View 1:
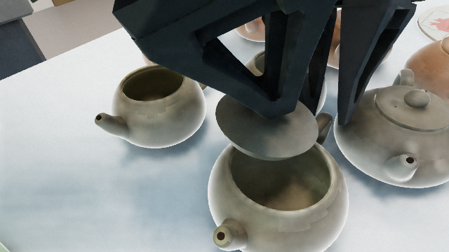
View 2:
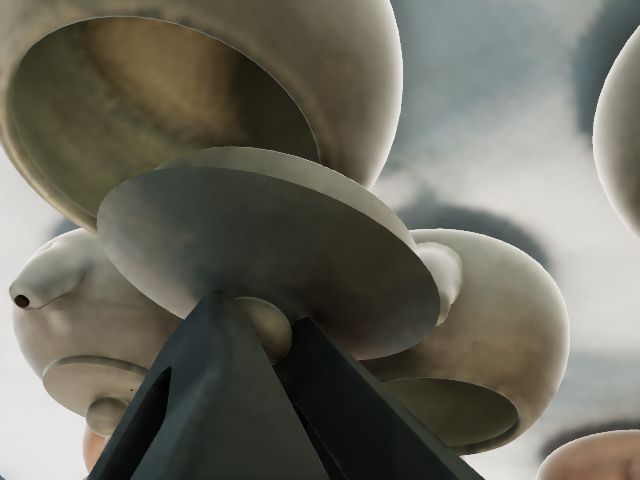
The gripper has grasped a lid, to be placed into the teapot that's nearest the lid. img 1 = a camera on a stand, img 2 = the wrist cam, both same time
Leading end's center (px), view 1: (263, 127)
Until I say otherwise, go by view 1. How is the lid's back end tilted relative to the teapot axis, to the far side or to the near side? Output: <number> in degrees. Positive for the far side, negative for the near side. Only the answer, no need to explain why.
3
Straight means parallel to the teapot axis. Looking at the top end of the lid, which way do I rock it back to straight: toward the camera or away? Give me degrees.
Toward the camera, 3°
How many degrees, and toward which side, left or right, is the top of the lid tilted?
9 degrees, right
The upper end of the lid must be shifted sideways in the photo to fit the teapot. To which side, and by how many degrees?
Left, 9°
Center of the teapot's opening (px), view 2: (165, 162)
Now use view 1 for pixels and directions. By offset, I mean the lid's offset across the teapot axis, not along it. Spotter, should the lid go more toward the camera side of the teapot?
Yes
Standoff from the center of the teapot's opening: 6.9 mm
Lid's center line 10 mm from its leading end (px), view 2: (262, 293)
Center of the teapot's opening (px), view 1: (279, 165)
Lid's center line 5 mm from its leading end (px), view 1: (265, 121)
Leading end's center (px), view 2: (278, 245)
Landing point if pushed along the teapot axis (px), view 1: (262, 135)
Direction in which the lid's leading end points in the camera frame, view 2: [0.22, -0.81, 0.55]
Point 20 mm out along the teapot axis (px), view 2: (125, 248)
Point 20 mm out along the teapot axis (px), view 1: (283, 140)
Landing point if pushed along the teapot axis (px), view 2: (284, 217)
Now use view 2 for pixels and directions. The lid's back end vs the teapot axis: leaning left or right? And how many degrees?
3° left
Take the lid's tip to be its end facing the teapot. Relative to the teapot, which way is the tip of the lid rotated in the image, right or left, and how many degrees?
Right, 3 degrees
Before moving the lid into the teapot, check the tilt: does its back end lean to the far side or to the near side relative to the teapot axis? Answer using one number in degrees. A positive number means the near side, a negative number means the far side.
-9
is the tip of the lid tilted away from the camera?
no
